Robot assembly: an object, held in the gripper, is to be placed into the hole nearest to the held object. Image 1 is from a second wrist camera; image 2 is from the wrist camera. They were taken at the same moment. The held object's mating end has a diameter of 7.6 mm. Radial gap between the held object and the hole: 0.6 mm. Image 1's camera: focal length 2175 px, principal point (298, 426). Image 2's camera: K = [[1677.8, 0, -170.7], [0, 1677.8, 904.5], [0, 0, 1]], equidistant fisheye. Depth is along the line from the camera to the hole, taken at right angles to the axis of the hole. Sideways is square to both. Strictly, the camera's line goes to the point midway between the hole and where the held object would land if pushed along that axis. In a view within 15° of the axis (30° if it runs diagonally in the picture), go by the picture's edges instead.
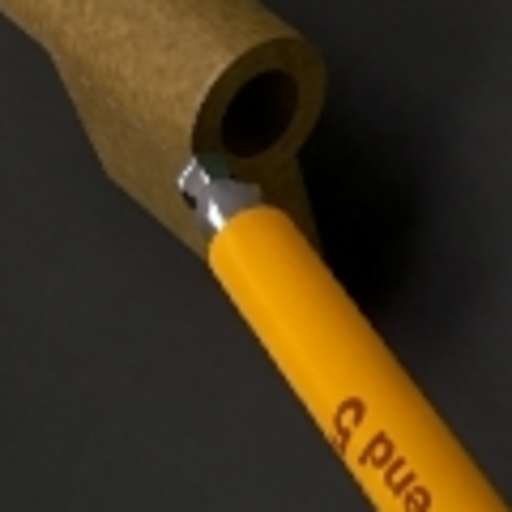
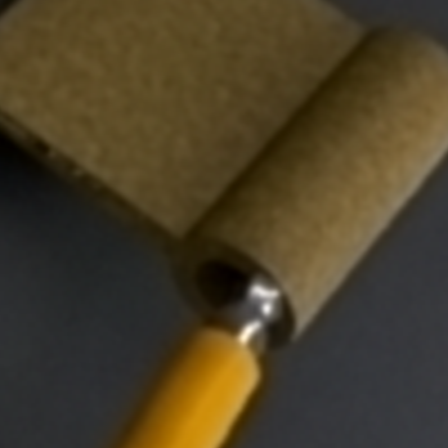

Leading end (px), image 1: (197, 169)
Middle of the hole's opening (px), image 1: (260, 114)
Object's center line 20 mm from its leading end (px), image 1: (295, 305)
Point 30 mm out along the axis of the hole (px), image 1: (488, 296)
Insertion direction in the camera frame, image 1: [-0.62, -0.56, 0.54]
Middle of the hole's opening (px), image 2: (231, 294)
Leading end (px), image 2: (264, 289)
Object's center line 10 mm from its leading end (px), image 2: (225, 351)
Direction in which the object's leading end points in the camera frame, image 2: [0.50, -0.79, 0.36]
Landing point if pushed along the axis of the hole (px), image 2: (279, 270)
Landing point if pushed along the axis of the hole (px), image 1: (176, 152)
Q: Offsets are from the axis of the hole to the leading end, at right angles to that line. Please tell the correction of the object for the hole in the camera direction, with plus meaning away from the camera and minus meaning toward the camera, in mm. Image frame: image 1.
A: +6 mm
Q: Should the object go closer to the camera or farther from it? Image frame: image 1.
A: Farther
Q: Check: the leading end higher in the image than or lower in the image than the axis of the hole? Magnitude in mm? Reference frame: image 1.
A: 7 mm lower
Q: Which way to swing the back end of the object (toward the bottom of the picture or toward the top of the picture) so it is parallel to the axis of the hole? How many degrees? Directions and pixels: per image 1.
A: 9° up
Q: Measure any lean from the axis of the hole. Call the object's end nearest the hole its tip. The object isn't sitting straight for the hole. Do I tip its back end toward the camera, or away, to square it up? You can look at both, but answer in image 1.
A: Away
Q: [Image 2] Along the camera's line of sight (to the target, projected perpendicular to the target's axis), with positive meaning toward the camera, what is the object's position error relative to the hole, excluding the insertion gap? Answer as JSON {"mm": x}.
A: {"mm": 9}
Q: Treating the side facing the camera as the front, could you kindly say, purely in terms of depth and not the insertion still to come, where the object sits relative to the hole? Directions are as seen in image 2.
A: In front of it
